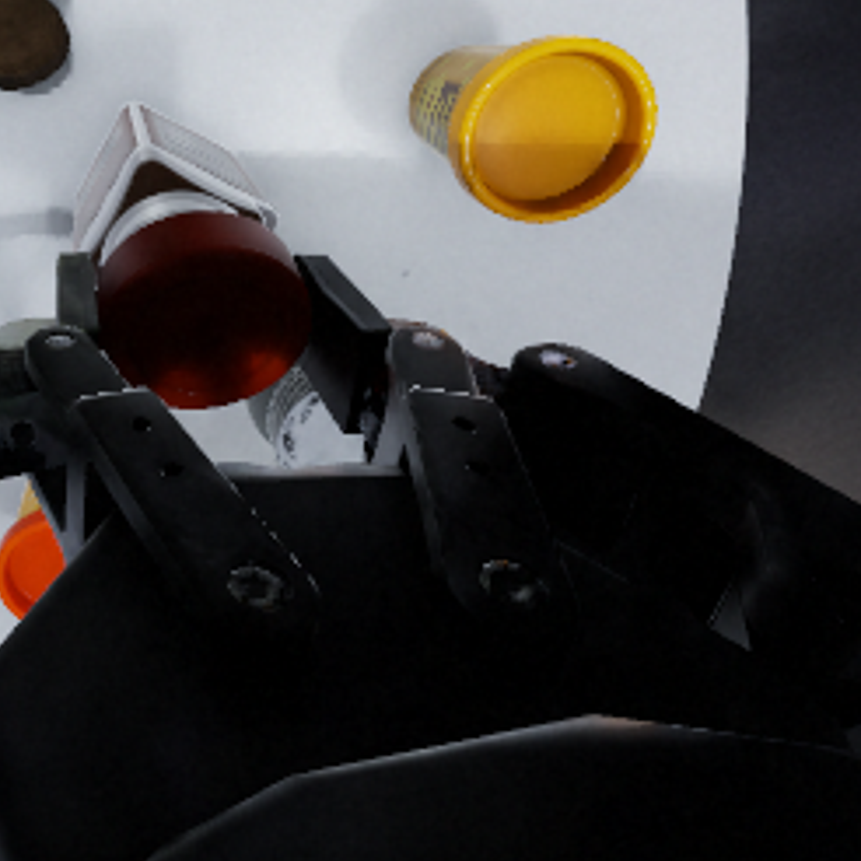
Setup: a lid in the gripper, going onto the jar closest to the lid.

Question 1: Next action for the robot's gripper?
Tilt the lid's rear end 16.2° nearer to the camera, pivoting on its leading end. Move the lid 1 mm to the left and 2 mm further from the camera. Then push it straight on.
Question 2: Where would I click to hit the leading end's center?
(193, 295)
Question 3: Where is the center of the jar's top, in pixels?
(184, 289)
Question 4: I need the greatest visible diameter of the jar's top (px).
170 px
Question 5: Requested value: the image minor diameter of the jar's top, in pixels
153 px
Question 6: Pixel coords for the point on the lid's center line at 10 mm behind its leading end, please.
(201, 325)
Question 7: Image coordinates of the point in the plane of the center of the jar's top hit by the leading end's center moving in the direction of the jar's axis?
(189, 282)
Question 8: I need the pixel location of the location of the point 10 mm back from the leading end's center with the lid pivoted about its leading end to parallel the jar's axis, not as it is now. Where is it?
(199, 314)
